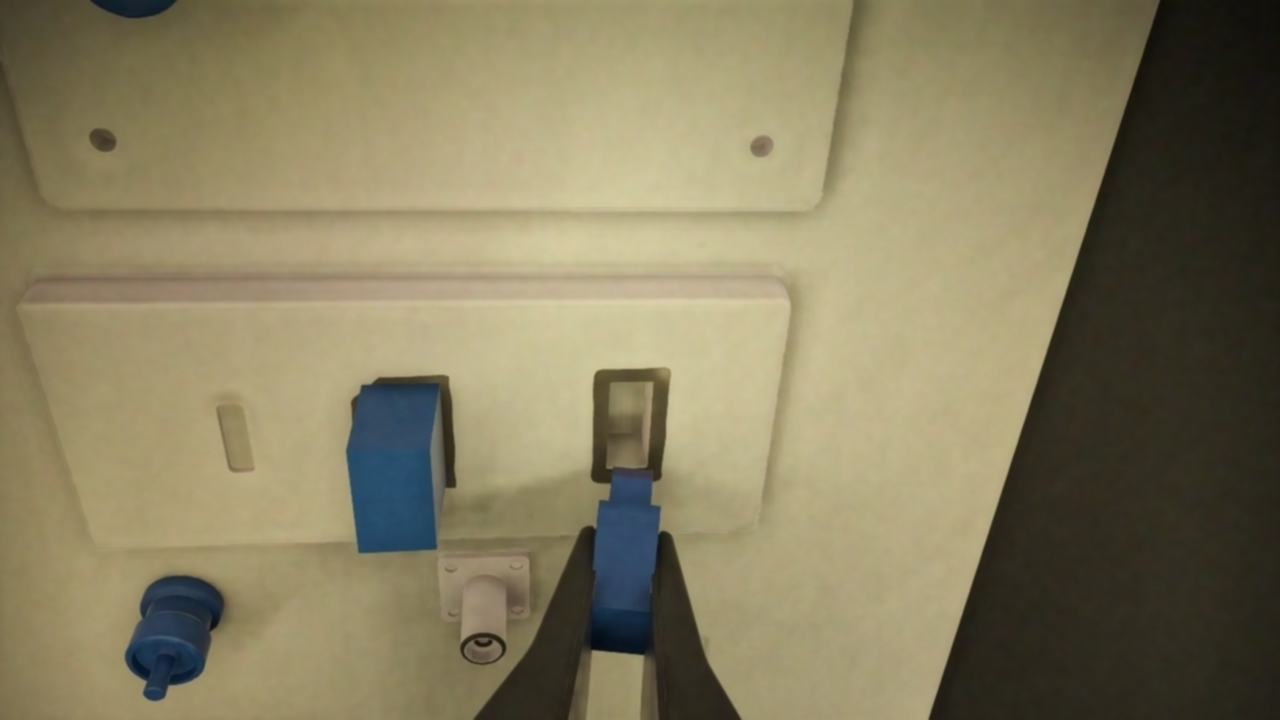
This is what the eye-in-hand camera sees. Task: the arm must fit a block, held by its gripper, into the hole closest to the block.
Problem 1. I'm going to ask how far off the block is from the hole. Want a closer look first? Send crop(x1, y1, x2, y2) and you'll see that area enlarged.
crop(370, 260, 830, 720)
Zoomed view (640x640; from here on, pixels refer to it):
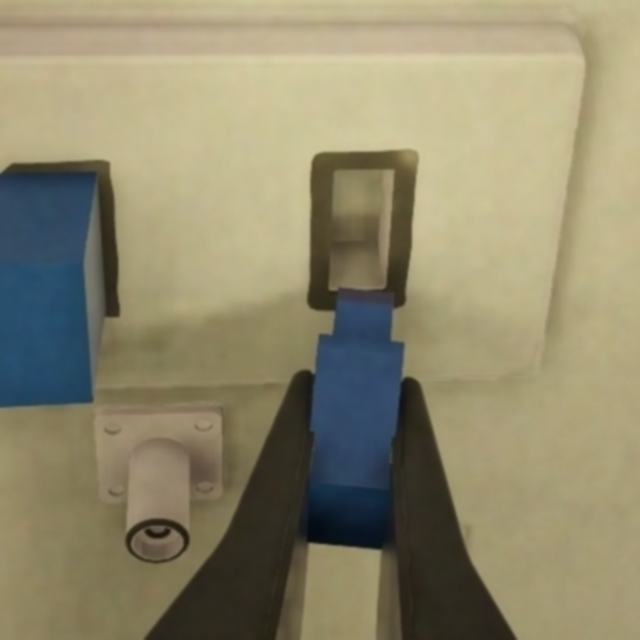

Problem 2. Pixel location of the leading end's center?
(360, 347)

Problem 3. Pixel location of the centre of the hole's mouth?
(361, 234)

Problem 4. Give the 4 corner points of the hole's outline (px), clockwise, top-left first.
(333, 169), (396, 168), (387, 294), (327, 296)

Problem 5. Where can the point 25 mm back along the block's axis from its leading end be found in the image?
(345, 510)

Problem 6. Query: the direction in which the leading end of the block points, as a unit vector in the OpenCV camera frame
[0.06, -0.58, 0.81]

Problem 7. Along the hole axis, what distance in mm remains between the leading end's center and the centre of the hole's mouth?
9.5 mm

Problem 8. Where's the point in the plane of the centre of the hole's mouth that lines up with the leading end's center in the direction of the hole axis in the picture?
(353, 295)

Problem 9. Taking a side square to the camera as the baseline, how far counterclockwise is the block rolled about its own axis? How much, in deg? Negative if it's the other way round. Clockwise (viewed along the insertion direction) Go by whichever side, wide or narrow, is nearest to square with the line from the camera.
0

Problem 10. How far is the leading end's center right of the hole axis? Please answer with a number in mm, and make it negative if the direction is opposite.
-1.9

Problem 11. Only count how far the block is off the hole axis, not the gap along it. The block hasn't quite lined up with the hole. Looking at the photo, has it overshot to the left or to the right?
It has overshot to the left.

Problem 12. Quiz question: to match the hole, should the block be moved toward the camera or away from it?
Toward it

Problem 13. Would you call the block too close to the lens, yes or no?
No

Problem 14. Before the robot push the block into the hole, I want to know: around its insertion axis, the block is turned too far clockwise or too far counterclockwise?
Too far clockwise

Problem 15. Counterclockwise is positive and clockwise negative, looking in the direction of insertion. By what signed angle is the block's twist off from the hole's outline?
-2°

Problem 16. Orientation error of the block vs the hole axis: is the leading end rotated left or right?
right

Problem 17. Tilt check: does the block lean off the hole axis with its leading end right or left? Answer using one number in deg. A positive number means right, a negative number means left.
9

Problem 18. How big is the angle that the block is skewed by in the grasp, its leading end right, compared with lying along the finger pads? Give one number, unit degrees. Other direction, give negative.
1
